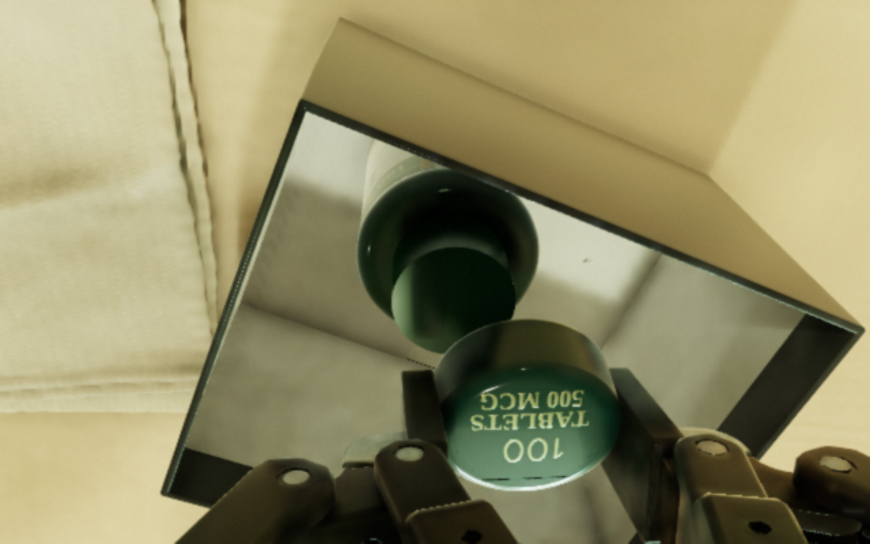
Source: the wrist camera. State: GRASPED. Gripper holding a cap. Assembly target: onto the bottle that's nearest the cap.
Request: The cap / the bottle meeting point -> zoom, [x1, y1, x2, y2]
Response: [220, 114, 650, 544]
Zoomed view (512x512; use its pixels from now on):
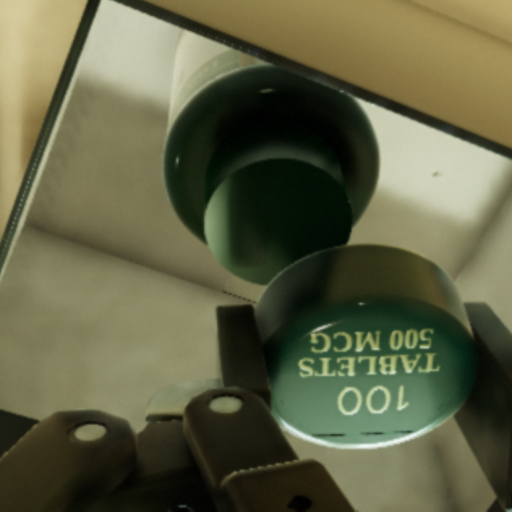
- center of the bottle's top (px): (278, 224)
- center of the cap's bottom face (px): (356, 319)
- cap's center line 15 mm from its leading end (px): (366, 382)
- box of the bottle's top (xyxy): [204, 157, 353, 286]
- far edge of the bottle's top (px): (290, 285)
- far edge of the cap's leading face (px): (367, 387)
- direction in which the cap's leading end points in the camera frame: [-0.02, -0.61, 0.79]
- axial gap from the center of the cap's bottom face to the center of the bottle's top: 23 mm
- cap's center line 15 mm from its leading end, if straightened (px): (369, 372)
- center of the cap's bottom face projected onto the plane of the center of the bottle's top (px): (341, 253)
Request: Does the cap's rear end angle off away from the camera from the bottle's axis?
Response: yes
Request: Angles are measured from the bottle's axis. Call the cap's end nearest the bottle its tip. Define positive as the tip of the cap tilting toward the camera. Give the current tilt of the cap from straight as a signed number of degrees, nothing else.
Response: 9
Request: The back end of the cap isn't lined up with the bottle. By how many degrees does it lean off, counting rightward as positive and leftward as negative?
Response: -3°
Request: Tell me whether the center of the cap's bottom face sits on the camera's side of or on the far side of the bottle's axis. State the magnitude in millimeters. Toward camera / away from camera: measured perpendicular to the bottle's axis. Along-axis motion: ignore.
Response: far side, 10 mm
